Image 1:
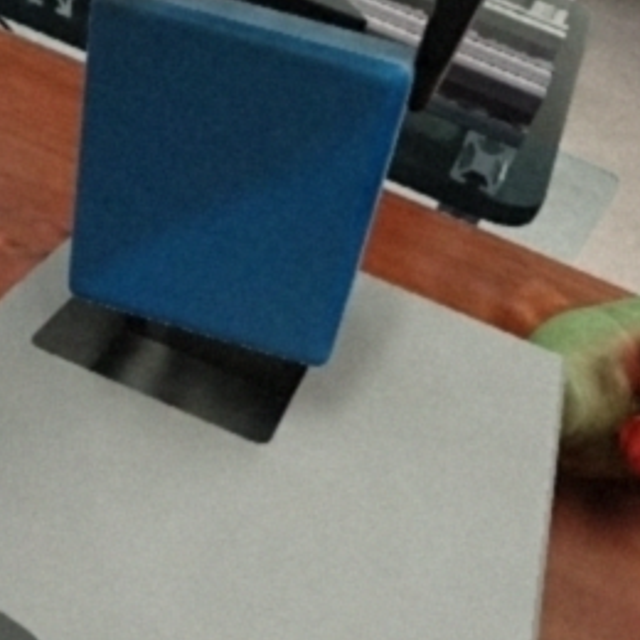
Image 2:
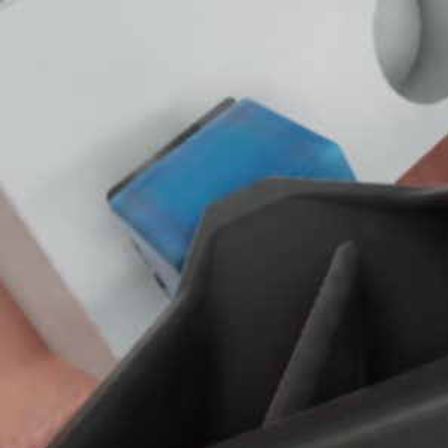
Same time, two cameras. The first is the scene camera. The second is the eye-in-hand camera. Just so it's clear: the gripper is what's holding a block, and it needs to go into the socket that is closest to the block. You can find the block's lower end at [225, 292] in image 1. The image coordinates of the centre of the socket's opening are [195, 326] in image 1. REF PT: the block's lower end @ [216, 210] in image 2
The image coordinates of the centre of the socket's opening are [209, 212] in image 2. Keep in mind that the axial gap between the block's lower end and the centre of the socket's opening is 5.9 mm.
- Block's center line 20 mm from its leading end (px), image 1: [257, 128]
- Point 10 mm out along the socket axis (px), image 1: [210, 262]
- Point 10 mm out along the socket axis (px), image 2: [240, 219]
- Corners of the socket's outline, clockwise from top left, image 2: [103, 194], [232, 93], [302, 228], [187, 330]
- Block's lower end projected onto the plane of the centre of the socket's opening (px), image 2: [198, 206]
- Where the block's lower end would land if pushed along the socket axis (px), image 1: [215, 328]

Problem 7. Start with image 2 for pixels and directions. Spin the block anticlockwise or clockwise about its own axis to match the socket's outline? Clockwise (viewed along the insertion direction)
Clockwise

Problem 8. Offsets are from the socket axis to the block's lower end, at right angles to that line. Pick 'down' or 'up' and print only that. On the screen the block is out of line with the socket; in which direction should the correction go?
down

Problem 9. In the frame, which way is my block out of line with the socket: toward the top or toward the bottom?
top

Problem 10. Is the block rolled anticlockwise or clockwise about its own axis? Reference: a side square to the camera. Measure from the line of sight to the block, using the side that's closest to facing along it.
Clockwise

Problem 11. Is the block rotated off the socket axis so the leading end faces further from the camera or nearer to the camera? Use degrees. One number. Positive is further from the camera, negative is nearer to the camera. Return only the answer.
+4

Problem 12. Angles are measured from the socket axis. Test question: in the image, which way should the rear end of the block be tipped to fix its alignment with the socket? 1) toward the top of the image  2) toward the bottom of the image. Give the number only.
1

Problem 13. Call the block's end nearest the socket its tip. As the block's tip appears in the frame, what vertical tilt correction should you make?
Tip tilted down

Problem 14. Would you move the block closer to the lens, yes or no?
No

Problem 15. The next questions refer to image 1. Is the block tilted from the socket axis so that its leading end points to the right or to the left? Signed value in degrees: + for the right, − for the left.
+3

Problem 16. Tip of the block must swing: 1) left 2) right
1
